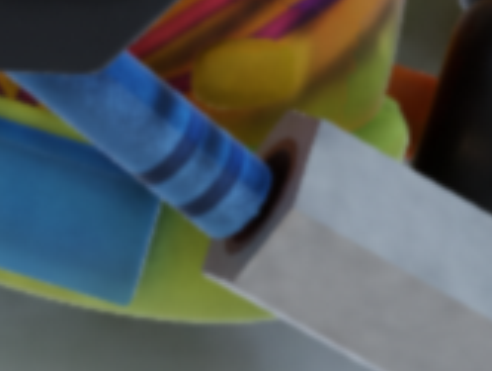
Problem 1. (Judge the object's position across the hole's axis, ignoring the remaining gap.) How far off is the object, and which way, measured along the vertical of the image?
1.5 mm toward the bottom
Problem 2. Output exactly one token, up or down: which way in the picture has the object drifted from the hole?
down
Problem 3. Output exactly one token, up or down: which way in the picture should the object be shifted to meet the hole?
up
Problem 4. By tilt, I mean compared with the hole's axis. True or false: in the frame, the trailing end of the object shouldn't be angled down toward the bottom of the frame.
False
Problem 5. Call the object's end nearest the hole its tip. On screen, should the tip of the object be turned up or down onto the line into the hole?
up
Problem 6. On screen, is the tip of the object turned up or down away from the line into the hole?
down
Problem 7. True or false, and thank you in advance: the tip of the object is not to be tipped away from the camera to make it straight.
True
